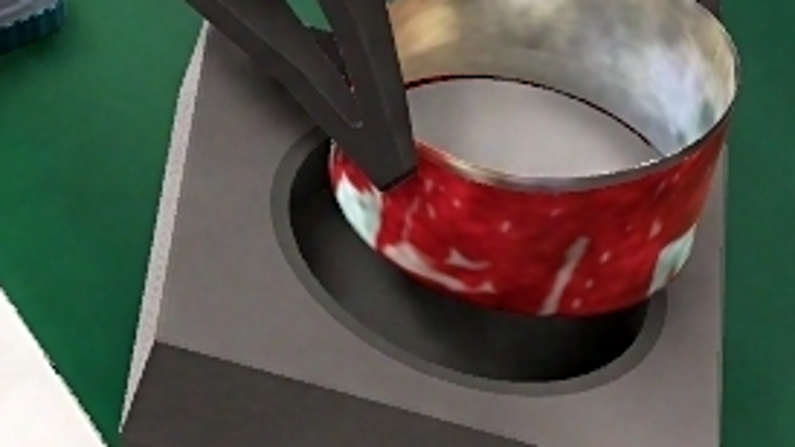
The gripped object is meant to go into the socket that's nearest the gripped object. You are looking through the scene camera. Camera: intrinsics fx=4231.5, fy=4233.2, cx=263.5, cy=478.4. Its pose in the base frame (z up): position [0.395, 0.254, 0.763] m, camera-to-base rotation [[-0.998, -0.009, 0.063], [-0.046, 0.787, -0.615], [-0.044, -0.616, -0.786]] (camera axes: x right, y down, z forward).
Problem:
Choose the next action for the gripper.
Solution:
Swing the gripped object's rear end 6 degrees right, pivoting on its leading end. Move the gripped object 4.1 mm left and 14.6 mm towards the camera. Then push it straight in.
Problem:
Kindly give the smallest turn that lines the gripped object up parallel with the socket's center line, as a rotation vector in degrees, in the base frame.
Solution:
[-1, -6, -1]
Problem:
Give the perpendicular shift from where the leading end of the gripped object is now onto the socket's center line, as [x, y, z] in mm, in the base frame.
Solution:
[7.3, 12.7, 4.1]
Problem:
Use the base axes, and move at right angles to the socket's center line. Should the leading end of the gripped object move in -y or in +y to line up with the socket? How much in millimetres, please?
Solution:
+y, 12.7 mm
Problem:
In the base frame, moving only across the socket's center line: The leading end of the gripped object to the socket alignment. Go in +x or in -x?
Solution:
+x
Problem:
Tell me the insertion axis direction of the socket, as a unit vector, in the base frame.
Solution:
[0.31, 0.12, -0.94]
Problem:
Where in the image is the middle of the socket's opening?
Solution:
(470, 247)
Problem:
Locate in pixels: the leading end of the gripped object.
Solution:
(512, 195)
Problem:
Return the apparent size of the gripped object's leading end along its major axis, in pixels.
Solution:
373 px
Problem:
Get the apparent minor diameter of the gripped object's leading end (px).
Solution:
226 px
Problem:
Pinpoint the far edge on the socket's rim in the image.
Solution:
(516, 140)
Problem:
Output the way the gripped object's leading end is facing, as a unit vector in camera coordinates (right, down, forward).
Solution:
[-0.17, 0.72, 0.68]
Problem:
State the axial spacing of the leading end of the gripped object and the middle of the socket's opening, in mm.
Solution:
6.6 mm
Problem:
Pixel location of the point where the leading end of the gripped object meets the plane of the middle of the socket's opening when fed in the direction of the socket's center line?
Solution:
(503, 217)
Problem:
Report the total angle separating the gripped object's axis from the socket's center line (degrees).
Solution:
6 degrees
